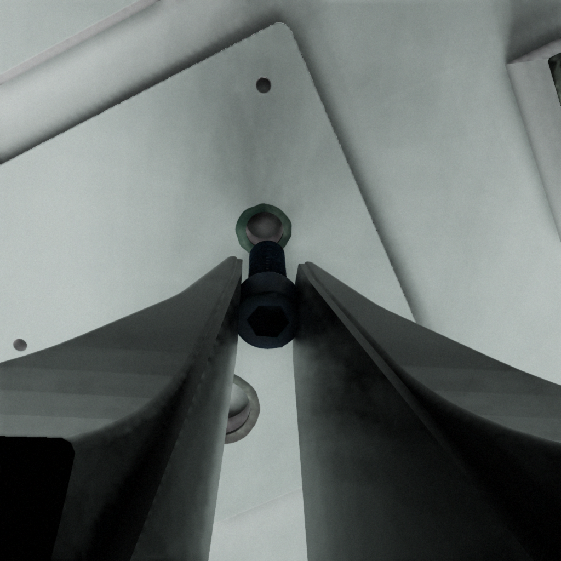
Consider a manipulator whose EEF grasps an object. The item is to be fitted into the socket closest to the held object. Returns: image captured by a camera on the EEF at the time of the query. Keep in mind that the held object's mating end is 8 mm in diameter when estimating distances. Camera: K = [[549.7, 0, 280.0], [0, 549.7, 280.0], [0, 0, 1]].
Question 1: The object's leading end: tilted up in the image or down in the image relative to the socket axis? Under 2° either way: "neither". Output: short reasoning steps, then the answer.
Leading end at (267, 255)
20 mm back along its center line: (267, 299)
If it were straight, that would be at (269, 283)
The difference has a component of 15.8 px down in the image
At about 4.85 px/mm, that's 15.8 / 4.85 = 3.3 mm
Its back end leans asin(3.3 / 20) = 9° that way, so its leading end points up in the image
Answer: up

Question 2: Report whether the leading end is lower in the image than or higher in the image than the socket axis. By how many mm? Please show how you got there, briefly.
Leading end at (267, 255), socket at (264, 230)
Gap along the axis ≈ 6.9 mm
Pushed straight in, it lands at (266, 248)
Its miss has a component of 17.8 px down in the image
Scale that way ≈ 4.08 px/mm
Offset = 17.8 / 4.08 = 4.4 mm
Answer: lower, 4.4 mm

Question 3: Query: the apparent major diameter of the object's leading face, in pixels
35 px

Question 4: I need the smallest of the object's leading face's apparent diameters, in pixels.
32 px

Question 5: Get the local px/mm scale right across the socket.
4.2

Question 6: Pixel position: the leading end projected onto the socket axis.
(265, 237)
